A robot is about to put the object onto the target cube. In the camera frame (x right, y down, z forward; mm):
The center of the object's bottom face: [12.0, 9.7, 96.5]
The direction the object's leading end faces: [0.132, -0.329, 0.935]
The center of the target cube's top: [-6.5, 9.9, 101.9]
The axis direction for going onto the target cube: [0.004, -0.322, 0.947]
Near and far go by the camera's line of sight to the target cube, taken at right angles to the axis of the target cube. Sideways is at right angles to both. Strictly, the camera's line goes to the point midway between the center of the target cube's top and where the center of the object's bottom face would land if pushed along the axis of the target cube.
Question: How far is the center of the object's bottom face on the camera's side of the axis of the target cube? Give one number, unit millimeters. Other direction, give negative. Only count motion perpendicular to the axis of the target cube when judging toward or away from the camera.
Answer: 0.9

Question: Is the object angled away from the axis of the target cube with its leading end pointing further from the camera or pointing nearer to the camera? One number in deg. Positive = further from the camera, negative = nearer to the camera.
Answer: 0

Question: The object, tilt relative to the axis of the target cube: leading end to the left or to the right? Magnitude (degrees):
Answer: right, 7°

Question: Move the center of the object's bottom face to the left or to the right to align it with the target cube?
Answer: left
